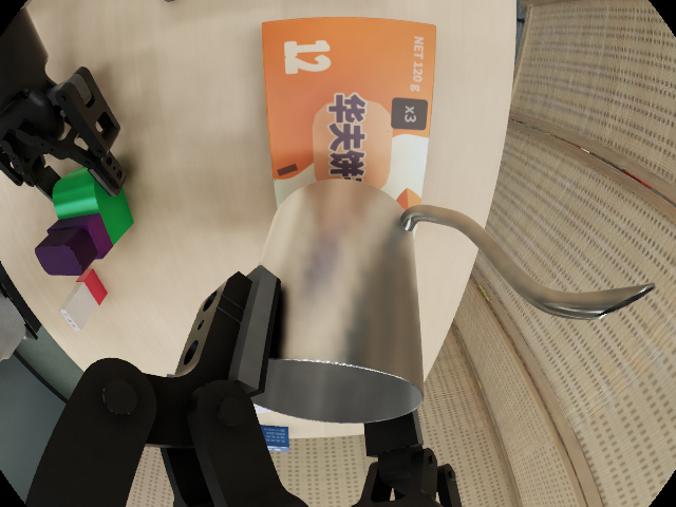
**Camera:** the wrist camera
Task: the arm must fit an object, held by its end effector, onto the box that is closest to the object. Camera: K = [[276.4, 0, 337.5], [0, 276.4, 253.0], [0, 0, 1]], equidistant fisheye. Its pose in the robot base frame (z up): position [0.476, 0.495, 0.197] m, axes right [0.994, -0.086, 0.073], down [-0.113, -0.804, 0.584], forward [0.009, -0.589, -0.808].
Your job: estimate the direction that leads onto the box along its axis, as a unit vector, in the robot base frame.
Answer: [0.00, 0.00, -1.00]

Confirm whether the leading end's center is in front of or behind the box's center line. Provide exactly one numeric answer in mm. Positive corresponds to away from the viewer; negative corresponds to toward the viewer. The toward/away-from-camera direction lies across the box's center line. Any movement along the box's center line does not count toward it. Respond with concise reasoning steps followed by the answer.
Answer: Leading end at (341, 241), box at (350, 216)
Gap along the axis ≈ 27.0 mm
Pushed straight on, it lands at (337, 216)
Its miss has a component of 2.9 px toward the viewer
Scale that way ≈ 1.49 px/mm
Offset = 2.9 / 1.49 = 1.9 mm
Final answer: -1.9

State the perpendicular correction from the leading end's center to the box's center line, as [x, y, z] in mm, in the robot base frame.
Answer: [7.7, -1.2, 0.0]

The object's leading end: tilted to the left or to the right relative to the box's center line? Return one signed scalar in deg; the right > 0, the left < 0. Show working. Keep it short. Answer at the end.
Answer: Leading end at (341, 241)
50 mm back along its center line: (331, 325)
If it were straight, that would be at (353, 316)
The difference has a component of 23.3 px to the left
At about 2.67 px/mm, that's 23.3 / 2.67 = 8.7 mm
Its tail end leans asin(8.7 / 50) = 10° that way, so its leading end points to the right
Final answer: 10

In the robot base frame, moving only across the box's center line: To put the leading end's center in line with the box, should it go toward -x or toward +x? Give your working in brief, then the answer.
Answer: Move to the right ≈ 7.5 mm, along [1.00, 0.10, 0.00]
Move away from the viewer ≈ 1.9 mm, along [0.10, -1.00, 0.00]
x: 7.5 × 1.0 + 1.9 × 0.1 = 7.7 mm
Final answer: +x

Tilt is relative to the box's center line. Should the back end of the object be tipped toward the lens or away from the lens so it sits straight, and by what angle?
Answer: Toward the lens, 5°

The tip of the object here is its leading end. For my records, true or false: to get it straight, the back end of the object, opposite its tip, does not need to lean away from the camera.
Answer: True

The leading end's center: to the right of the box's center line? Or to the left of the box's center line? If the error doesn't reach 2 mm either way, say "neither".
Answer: left
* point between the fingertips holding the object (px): (329, 341)
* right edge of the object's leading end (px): (412, 235)
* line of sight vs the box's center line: 29 degrees
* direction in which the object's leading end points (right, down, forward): [0.08, -0.67, 0.74]
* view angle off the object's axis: 40 degrees
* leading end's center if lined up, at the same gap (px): (356, 241)
